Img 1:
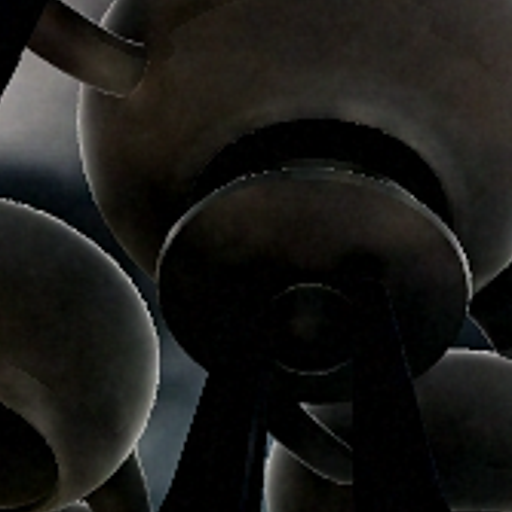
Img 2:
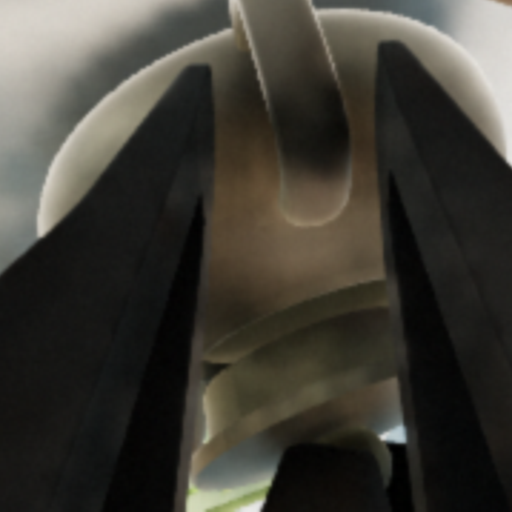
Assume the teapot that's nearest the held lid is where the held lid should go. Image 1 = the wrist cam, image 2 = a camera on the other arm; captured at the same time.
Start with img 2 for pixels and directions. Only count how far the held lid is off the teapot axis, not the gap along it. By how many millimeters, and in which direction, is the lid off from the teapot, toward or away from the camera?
1.4 mm away from the camera
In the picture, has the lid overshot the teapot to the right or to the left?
It has overshot to the left.
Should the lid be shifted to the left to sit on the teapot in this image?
No
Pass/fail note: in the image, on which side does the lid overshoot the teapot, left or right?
Left
